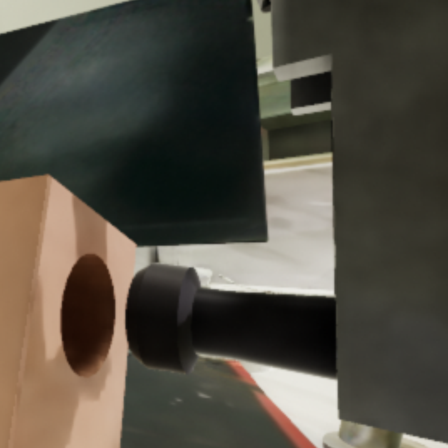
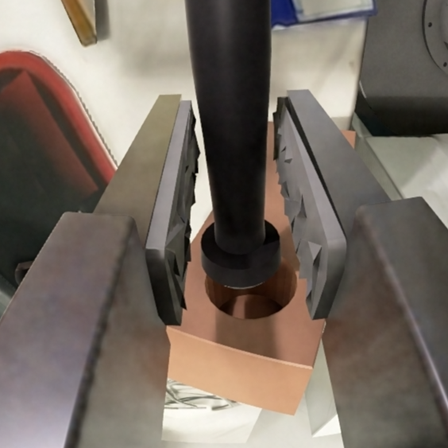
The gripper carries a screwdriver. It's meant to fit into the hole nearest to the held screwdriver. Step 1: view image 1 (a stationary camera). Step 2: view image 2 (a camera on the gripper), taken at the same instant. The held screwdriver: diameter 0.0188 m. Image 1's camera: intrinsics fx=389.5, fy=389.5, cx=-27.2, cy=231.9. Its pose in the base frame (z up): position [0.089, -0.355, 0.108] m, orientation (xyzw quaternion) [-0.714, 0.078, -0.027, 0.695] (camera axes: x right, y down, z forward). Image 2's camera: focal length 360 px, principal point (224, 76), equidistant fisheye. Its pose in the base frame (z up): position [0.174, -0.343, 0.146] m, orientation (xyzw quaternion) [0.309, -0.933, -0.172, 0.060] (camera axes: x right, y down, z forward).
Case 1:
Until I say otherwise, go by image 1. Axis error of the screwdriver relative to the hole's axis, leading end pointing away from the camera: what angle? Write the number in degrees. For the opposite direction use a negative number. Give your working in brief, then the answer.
If it were straight, the screwdriver would be seen about 71° from end-on
It's seen about 72° from end-on
Its back end leans 72 - 71 = 1° away from the camera, so its leading end points towards the camera
=> -1
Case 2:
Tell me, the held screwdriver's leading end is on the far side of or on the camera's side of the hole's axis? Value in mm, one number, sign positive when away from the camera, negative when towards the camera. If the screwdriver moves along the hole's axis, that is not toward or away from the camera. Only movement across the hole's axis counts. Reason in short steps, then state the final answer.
Image 1: leading end at (140, 313), hole at (91, 314)
Image 2: leading end at (241, 263), hole at (251, 281)
Let g be the gap along the axis, d the offset away from image 1's camera, and s the offset downward in image 1
s ≈ -1.2 mm
In image 1 it looks 8.7 mm out along the axis: 0.91 g + 0.42 d = 8.7
In image 2 it looks -2.3 mm across the axis (right is positive): -0.98 d + 0.2 s = -2.3
Solving: g = 8.6 mm, d = 2.1 mm
=> 2.1
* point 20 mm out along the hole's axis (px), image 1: (209, 328)
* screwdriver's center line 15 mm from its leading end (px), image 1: (238, 325)
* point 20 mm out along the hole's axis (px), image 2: (251, 228)
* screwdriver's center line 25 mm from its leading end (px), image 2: (237, 181)
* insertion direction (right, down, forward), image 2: [0.05, 0.93, 0.36]
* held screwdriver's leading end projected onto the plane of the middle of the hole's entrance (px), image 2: (242, 283)
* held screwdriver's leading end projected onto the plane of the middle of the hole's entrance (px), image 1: (96, 308)
